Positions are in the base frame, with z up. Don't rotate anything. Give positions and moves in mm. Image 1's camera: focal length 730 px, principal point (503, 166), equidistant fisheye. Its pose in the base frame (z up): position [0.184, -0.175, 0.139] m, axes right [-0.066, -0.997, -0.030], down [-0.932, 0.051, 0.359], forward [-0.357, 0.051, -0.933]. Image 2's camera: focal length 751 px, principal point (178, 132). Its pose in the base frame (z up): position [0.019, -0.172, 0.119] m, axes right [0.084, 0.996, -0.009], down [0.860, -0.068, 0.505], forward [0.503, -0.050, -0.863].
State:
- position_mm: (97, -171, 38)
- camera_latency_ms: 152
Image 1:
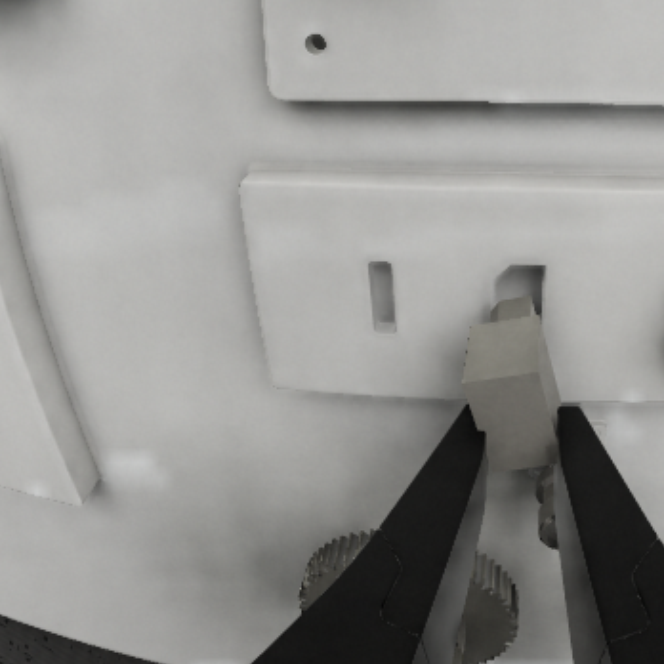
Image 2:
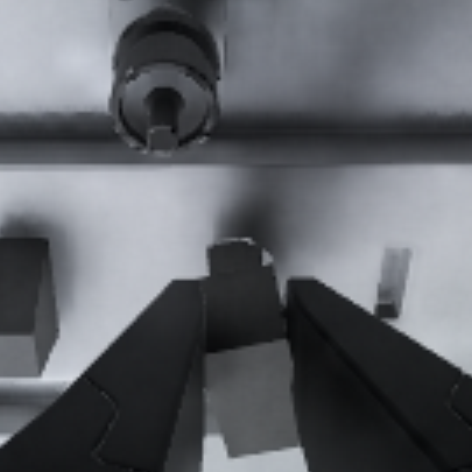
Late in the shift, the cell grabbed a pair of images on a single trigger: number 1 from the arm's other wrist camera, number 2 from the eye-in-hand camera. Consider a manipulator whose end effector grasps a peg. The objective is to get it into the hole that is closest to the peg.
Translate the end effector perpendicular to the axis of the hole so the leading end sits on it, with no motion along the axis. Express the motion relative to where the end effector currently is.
(4, 0, 0)
